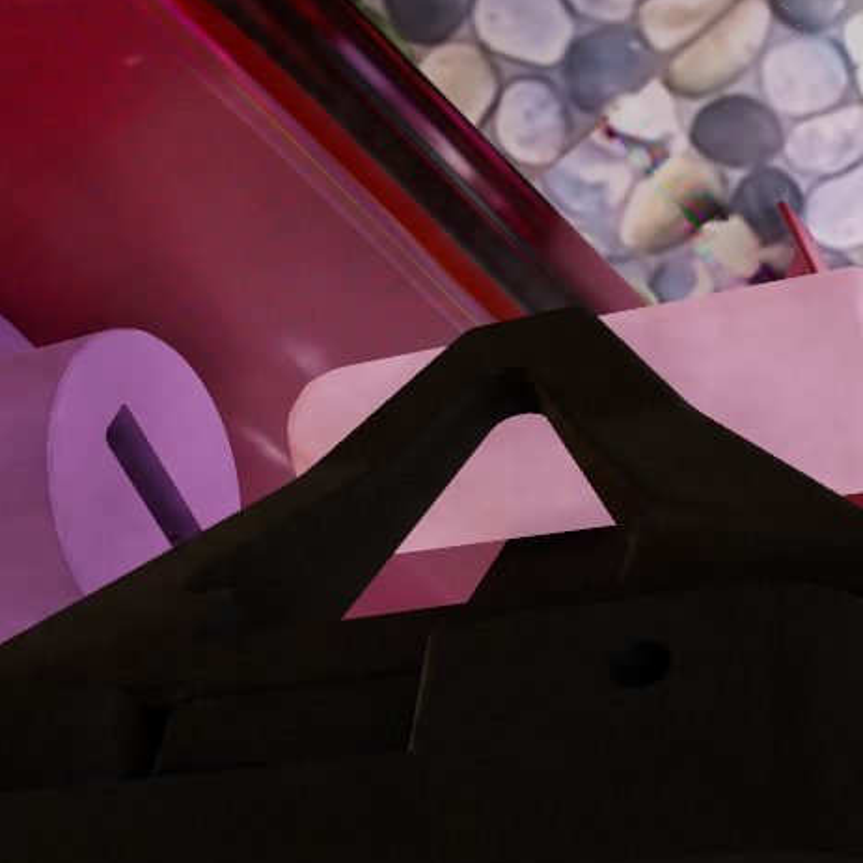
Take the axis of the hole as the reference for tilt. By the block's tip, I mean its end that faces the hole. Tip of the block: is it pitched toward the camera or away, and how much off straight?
Toward, 4°

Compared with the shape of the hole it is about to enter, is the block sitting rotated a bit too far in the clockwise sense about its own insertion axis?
Yes

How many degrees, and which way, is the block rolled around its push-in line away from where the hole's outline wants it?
7° clockwise.

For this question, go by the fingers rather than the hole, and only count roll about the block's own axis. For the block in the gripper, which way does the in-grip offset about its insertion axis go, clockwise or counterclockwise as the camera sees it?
clockwise

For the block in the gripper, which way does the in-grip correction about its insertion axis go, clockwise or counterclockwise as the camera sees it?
counterclockwise

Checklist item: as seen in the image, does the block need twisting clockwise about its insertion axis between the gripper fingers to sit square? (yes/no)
No

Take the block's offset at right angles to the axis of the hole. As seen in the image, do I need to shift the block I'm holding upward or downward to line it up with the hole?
upward

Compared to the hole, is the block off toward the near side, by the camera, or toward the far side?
Toward the near side, 7.7 mm.

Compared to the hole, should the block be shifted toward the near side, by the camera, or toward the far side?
Toward the far side, 7.7 mm.
